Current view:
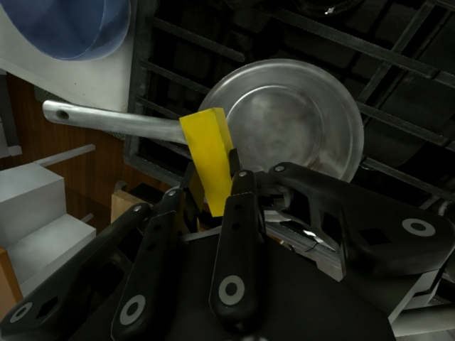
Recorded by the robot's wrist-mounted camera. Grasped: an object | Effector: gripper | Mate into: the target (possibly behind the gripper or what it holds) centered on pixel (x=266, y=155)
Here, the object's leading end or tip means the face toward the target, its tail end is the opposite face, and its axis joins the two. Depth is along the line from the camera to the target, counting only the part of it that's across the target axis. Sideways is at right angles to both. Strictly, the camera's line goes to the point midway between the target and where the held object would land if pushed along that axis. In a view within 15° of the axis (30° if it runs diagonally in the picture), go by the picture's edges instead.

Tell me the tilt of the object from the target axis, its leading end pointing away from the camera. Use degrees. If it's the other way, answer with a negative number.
3
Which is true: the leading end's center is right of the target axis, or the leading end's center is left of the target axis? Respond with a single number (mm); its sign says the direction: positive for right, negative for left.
-35
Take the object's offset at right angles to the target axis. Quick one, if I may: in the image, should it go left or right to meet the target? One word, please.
right
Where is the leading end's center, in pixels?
[221, 159]
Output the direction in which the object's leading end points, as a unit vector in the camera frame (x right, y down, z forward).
[0.21, -0.34, 0.92]
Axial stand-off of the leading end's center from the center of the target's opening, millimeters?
Hard to tell from this far: roughly 16 to 34 mm. A closer look would settle it.
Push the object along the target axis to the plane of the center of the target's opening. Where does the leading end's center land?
[228, 151]
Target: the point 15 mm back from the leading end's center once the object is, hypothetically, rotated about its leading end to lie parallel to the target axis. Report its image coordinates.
[216, 165]
